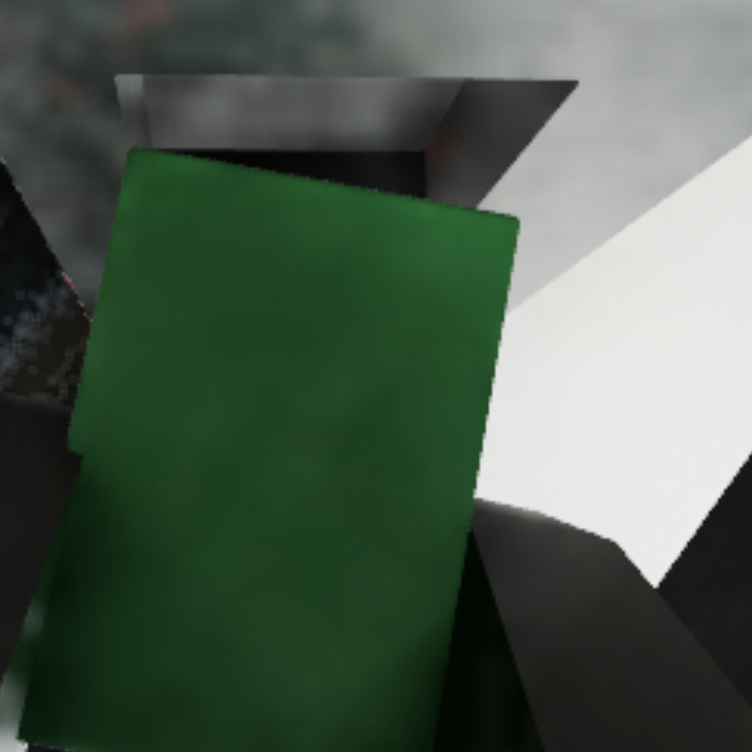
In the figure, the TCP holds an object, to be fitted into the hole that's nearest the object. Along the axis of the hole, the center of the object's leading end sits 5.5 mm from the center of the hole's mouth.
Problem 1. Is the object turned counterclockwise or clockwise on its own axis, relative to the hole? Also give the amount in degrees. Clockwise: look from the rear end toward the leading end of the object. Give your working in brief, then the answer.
Across its leading end, its midline runs from (159, 232) to (460, 288)
Matched to the hole, that would run from (159, 230) to (458, 290)
So it's rolled about 3° counterclockwise
=> 3° counterclockwise
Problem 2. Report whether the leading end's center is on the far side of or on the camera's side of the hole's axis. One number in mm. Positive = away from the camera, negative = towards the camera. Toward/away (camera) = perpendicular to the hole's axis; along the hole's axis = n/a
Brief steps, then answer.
Leading end at (309, 260), hole at (313, 196)
Gap along the axis ≈ 5.5 mm
Pushed straight in, it lands at (308, 197)
Its miss has a component of 1.1 px away from the camera
Scale that way ≈ 4.11 px/mm
Offset = 1.1 / 4.11 = 0.3 mm
=> 0.3
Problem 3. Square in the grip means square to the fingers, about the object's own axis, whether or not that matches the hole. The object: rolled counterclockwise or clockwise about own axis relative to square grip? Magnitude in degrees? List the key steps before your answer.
Across its leading end, its midline runs from (159, 232) to (460, 288)
Square in the fingers, that would run from (158, 227) to (455, 292)
So it's rolled about 7° counterclockwise
=> 7° counterclockwise
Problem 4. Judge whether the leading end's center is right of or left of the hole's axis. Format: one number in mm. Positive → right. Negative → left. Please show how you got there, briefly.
Leading end at (309, 260), hole at (313, 196)
Gap along the axis ≈ 5.5 mm
Pushed straight in, it lands at (308, 197)
Its miss has a component of 5.5 px left
Scale that way ≈ 11.9 px/mm
Offset = 5.5 / 11.9 = 0.5 mm
=> -0.5
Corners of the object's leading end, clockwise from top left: (128, 142), (523, 214), (421, 333), (178, 288)
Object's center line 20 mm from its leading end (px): (264, 495)
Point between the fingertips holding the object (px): (244, 543)
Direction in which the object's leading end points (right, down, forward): [0.19, -0.98, 0.10]
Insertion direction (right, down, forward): [-0.01, -0.99, 0.12]
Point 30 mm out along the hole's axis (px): (320, 556)
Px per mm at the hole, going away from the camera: 4.1
